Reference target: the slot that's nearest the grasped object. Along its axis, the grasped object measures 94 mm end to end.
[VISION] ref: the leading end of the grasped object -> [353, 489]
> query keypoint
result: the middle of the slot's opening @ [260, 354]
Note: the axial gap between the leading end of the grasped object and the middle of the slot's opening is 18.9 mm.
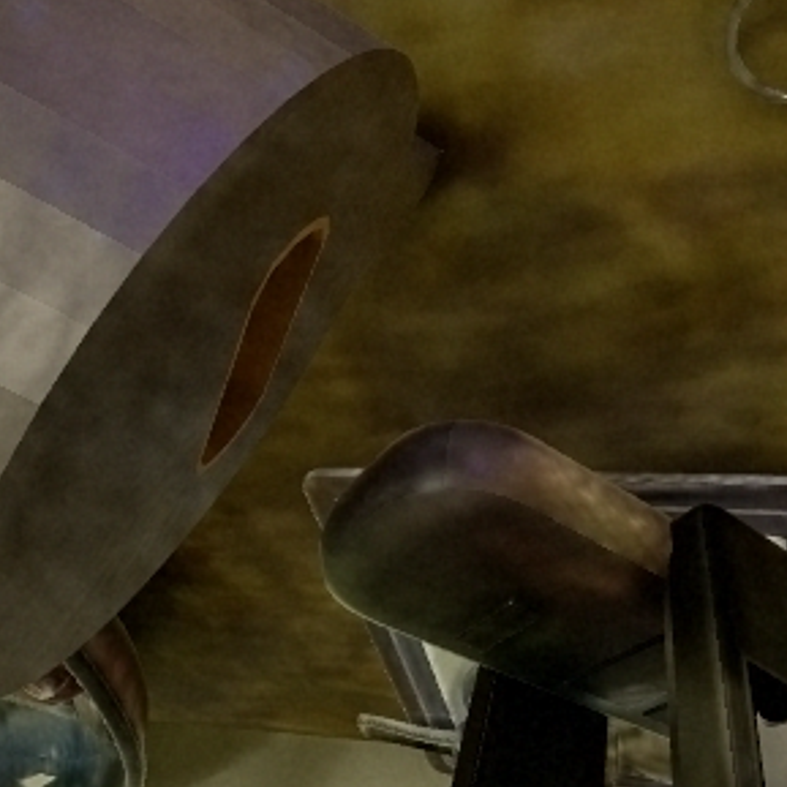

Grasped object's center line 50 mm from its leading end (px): [652, 633]
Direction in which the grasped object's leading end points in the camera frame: [-0.78, -0.52, -0.35]
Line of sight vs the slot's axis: 77.9°
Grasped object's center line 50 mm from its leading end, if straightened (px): [702, 669]
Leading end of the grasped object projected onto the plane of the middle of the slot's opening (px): [203, 412]

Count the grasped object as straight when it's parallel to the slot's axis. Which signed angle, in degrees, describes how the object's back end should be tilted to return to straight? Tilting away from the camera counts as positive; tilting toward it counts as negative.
-13.8°

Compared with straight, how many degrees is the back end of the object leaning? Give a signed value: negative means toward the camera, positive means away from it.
+13.8°

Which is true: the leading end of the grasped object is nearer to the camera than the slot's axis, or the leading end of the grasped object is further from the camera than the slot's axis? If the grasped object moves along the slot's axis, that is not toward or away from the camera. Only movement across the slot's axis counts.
Nearer

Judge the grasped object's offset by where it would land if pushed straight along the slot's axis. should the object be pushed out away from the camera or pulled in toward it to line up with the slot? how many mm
pushed out away from the camera, 7.5 mm
